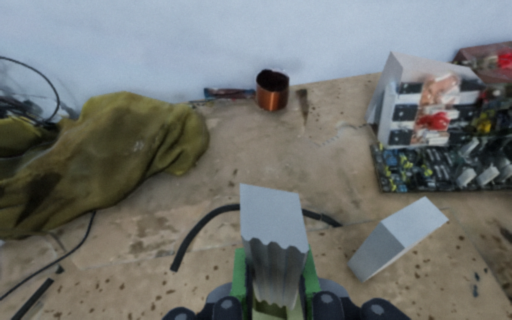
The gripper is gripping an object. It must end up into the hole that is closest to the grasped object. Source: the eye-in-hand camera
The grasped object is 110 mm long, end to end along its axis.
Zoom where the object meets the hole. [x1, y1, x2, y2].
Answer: [200, 170, 350, 320]
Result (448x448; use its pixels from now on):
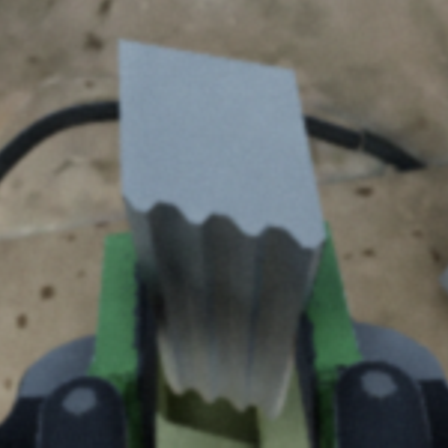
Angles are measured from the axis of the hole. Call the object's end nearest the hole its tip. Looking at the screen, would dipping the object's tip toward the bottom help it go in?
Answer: No
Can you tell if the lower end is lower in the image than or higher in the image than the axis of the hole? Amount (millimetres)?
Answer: higher, 3.3 mm
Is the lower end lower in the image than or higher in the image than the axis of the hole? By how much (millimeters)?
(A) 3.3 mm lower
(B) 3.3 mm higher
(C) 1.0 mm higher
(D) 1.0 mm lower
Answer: B
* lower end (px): [217, 343]
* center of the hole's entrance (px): [205, 371]
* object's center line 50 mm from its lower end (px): [215, 275]
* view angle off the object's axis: 15 deg
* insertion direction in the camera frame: [0.07, 0.59, 0.80]
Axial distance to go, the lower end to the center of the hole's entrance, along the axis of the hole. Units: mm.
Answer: Unclear when looking along the axis: about 1 to 25 mm. A look from the side would help.
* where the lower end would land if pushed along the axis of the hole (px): [218, 357]
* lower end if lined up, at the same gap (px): [203, 358]
